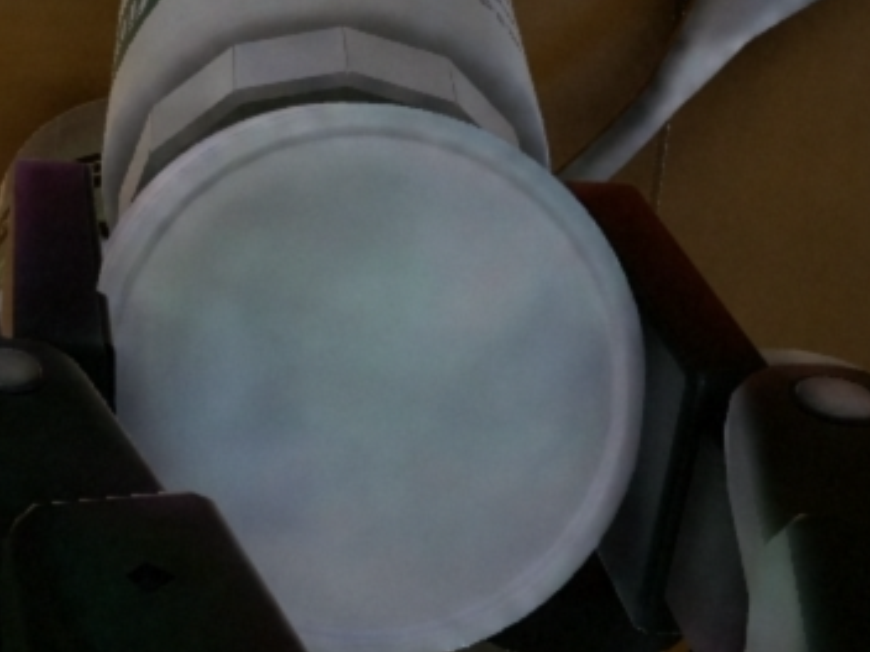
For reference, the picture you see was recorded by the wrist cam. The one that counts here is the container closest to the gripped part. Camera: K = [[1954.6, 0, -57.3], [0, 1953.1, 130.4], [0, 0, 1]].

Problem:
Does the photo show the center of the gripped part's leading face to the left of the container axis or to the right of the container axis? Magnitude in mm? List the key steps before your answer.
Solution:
Leading end at [338, 363], container at [327, 254]
Gap along the axis ≈ 15.5 mm
Pushed straight on, it lands at [328, 256]
Its miss has a component of 1.3 px right
Scale that way ≈ 11.77 px/mm
Offset = 1.3 / 11.77 = 0.1 mm
So: right, 0.1 mm

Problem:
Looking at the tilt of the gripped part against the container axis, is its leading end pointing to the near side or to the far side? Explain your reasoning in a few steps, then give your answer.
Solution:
Leading end at [338, 363]
10 mm back along its center line: [362, 381]
If it were straight, that would be at [346, 442]
The difference has a component of 49.5 px to the near side
At about 10.65 px/mm, that's 49.5 / 10.65 = 4.6 mm
Its back end leans asin(4.6 / 10) = 27° that way, so its leading end points to the far side
So: far side

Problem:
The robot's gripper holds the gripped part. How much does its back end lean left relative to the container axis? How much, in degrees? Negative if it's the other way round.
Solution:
-9

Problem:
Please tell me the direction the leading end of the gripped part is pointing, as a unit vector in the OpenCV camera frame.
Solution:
[0.03, -0.02, 1.00]

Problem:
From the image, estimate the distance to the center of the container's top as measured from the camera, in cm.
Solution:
17.3 cm

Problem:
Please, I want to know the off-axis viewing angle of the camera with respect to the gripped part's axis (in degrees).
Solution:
12 degrees
